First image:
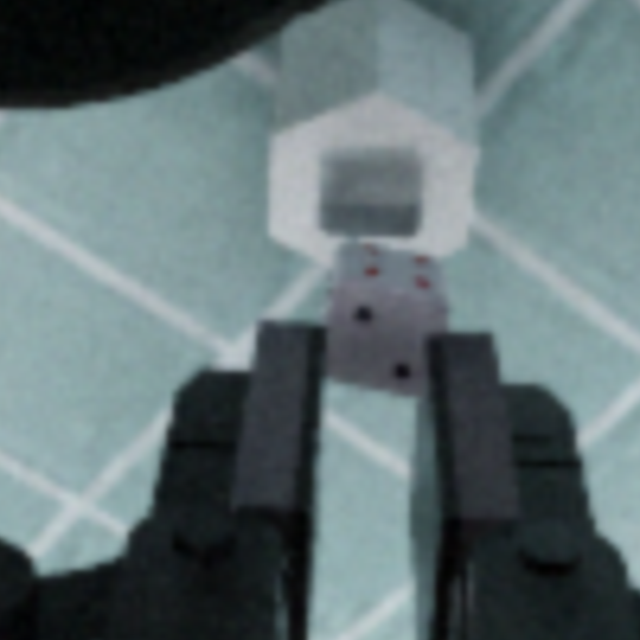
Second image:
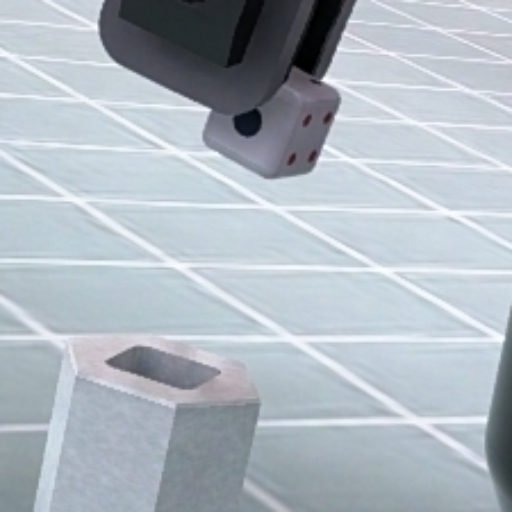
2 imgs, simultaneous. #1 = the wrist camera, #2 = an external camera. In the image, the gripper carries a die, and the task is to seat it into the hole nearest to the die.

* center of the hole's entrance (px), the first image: (370, 192)
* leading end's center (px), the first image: (382, 292)
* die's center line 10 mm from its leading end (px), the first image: (382, 337)
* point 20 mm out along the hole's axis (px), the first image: (368, 293)
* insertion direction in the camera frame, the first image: [0.08, -0.65, 0.76]
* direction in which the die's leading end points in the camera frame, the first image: [0.07, -0.51, 0.86]
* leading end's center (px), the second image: (254, 161)
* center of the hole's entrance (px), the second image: (163, 367)
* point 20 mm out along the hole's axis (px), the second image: (195, 213)
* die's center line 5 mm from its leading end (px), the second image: (269, 122)
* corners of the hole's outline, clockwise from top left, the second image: (99, 363), (138, 343), (225, 370), (189, 392)
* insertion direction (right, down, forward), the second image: [-0.20, 0.92, 0.35]
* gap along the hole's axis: 28.6 mm
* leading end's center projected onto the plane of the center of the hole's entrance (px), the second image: (206, 383)
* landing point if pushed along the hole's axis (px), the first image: (383, 145)
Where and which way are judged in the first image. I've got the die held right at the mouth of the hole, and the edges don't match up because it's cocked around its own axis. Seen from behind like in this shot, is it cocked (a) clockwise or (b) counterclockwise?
a
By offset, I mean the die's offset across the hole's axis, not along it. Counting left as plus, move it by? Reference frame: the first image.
1.4 mm
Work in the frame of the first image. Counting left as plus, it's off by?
-1.4 mm
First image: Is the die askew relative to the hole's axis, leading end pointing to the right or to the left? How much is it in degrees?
left, 1°
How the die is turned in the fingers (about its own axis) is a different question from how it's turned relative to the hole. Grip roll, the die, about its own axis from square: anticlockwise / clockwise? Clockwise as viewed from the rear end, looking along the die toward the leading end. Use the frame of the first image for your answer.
clockwise
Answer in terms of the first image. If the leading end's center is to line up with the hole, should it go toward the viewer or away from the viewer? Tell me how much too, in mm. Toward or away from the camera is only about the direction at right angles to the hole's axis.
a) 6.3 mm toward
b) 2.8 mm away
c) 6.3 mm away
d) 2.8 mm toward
c
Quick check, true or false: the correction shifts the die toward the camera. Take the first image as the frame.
False
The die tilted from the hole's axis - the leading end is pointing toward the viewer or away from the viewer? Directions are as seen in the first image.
away
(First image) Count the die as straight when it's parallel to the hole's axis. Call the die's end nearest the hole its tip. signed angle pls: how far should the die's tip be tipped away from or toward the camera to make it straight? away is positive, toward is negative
-9°
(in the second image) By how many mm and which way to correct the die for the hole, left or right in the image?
5.7 mm left
